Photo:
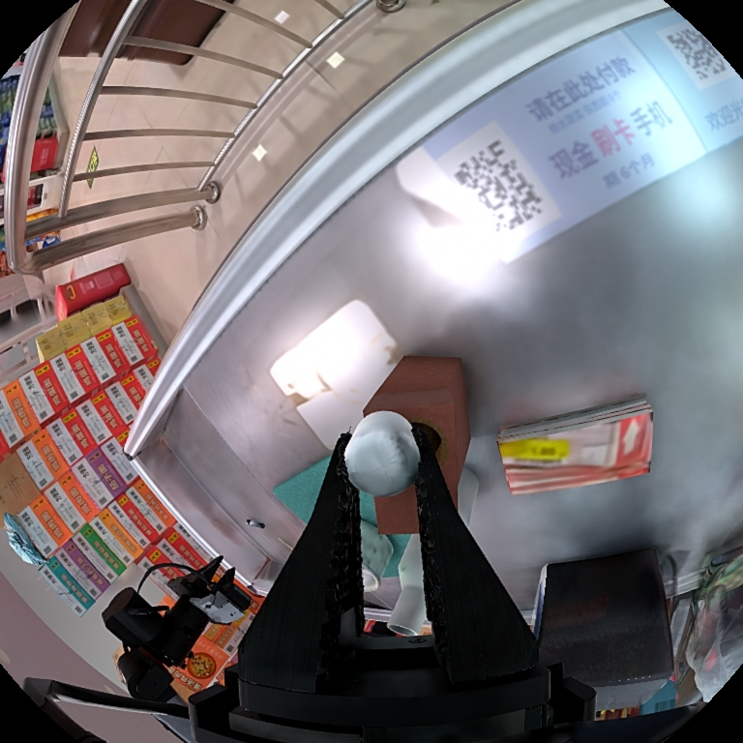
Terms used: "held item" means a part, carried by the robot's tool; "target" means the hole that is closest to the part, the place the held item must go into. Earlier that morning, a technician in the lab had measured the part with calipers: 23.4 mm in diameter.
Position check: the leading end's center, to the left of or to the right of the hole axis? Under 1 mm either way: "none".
Left

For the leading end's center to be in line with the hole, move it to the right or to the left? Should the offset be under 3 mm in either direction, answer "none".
Right

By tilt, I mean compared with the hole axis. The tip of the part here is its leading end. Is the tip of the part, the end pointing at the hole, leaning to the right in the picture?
No

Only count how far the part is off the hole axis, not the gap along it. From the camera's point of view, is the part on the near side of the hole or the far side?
The near side.

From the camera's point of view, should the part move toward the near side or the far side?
Toward the far side.

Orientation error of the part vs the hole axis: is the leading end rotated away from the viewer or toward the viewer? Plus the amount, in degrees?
Away, 6°

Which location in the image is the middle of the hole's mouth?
(414, 449)

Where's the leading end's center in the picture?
(384, 441)

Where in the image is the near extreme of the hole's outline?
(420, 422)

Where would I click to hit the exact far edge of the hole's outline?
(408, 475)

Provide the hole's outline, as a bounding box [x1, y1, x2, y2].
[385, 422, 443, 475]

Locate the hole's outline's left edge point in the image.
(385, 444)

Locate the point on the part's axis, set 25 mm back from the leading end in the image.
(381, 463)

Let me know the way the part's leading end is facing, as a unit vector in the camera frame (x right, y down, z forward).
[0.07, -0.06, 1.00]

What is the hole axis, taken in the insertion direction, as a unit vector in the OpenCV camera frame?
[0.16, -0.15, 0.98]

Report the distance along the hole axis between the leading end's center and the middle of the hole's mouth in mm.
18 mm

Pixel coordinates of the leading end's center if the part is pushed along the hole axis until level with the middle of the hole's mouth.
(389, 426)

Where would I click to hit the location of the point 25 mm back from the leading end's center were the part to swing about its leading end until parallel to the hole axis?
(374, 469)
